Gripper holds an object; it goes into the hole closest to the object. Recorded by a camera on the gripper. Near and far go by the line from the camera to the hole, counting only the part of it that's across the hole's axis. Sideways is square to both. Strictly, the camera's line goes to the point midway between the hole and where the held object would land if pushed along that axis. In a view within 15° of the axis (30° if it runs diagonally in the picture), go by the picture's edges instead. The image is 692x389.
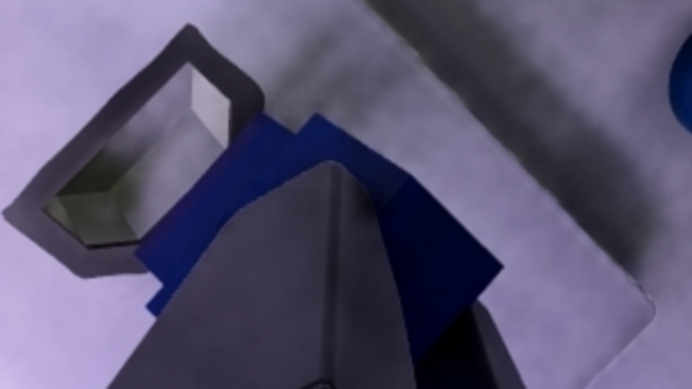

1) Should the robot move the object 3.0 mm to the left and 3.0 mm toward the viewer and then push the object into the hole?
No. Tilt the object's tail end 7 degrees to the left, pivoting on its leading end. Then make that move, and slide it straight in.
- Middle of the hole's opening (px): (151, 166)
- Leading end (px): (225, 208)
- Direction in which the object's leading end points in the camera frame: [-0.41, -0.23, 0.88]
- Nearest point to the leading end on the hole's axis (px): (179, 205)
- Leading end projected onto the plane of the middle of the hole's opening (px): (195, 169)
